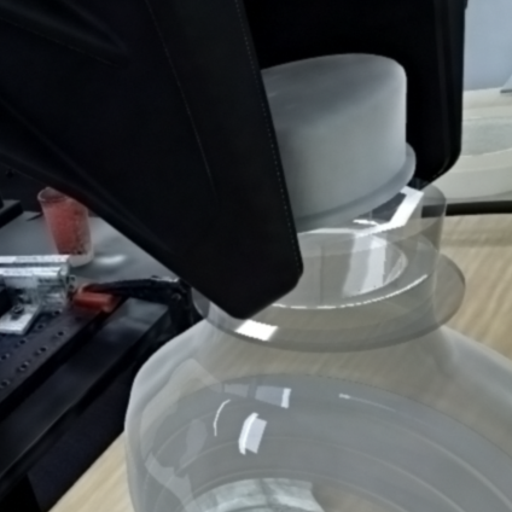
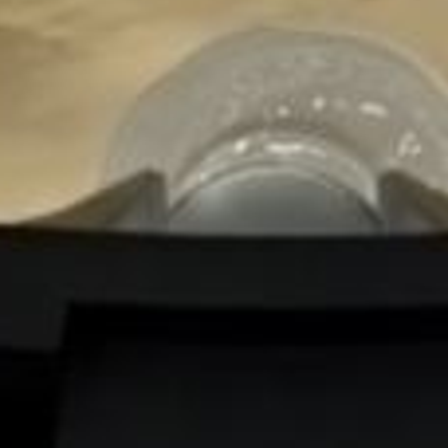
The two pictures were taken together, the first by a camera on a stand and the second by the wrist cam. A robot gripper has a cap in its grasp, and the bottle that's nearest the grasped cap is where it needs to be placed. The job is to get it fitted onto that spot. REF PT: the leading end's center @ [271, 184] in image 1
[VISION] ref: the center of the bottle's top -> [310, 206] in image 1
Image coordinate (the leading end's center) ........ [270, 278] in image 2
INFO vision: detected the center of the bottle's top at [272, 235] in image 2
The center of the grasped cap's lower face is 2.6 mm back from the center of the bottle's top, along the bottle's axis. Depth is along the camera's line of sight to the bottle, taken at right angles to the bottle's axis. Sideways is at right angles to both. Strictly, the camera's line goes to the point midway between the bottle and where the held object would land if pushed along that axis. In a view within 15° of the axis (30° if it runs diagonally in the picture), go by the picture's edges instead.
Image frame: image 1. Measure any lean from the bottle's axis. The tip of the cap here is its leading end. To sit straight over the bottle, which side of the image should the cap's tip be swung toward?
Left
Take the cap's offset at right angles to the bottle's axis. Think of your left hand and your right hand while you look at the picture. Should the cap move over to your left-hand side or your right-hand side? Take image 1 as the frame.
It should move over to the right-hand side.
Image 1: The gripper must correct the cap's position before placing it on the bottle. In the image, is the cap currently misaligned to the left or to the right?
To the left
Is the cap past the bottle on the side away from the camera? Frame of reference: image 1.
Yes
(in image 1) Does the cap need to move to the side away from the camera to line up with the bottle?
No
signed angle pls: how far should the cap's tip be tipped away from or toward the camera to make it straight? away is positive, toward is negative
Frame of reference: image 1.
-3.6°
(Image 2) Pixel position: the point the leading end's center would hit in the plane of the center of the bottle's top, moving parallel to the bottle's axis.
[272, 276]
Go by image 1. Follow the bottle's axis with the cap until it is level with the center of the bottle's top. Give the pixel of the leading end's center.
[272, 201]
